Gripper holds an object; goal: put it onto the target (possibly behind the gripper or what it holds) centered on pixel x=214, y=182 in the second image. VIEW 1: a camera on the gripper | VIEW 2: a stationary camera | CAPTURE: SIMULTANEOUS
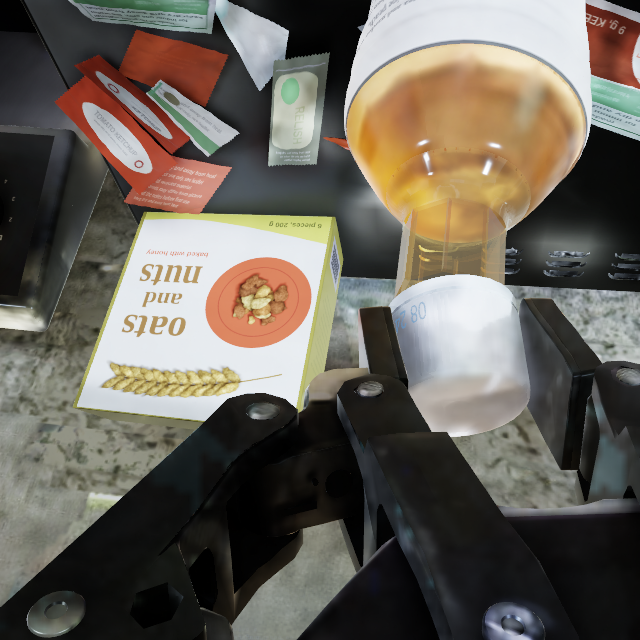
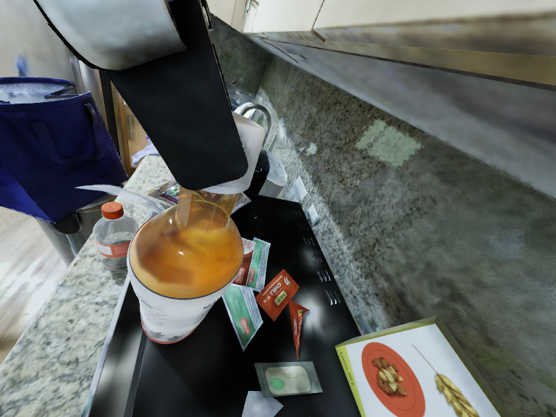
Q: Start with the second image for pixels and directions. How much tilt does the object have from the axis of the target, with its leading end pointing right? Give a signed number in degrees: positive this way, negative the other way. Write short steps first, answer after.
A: Leading end at (216, 174)
10 mm back along its center line: (219, 152)
If it were straight, that would be at (221, 154)
The difference has a component of 2.3 px left
At about 2.7 px/mm, that's 2.3 / 2.7 = 0.9 mm
Its tail end leans asin(0.9 / 10) = 5° that way, so its leading end points right
So: +5
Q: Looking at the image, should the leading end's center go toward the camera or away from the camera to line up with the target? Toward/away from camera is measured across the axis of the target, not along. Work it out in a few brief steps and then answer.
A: The second image: leading end at (216, 174), target at (214, 182)
The first image: leading end at (449, 316), target at (447, 300)
Let g be the gap along the axis, d the offset away from the second image's camera, and s the offset to the right in the second image
s ≈ -0.1 mm
In the second image it looks 3.8 mm out along the axis: 0.79 g + 0.61 d = 3.8
In the first image it looks 0.7 mm across the axis (right is positive): 0.99 d - 0.15 s = 0.7
Solving: g = 4.3 mm, d = 0.7 mm
So: Toward
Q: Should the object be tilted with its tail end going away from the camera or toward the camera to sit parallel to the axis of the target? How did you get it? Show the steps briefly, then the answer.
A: Leading end at (216, 174)
10 mm back along its center line: (219, 152)
If it were straight, that would be at (221, 154)
The difference has a component of 1.7 px away from the camera
At about 1.19 px/mm, that's 1.7 / 1.19 = 1.4 mm
Its tail end leans asin(1.4 / 10) = 8° that way, so its leading end points toward the camera
So: Toward
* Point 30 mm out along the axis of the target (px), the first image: (440, 416)
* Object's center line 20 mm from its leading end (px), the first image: (459, 390)
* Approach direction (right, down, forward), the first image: [0.14, -0.85, 0.51]
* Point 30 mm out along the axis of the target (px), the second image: (232, 115)
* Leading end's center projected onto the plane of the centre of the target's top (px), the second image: (213, 182)
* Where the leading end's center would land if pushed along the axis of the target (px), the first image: (450, 300)
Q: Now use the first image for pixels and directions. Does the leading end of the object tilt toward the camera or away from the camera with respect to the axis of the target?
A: Away
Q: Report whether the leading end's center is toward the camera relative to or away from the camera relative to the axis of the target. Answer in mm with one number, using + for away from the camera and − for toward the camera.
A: 0.0
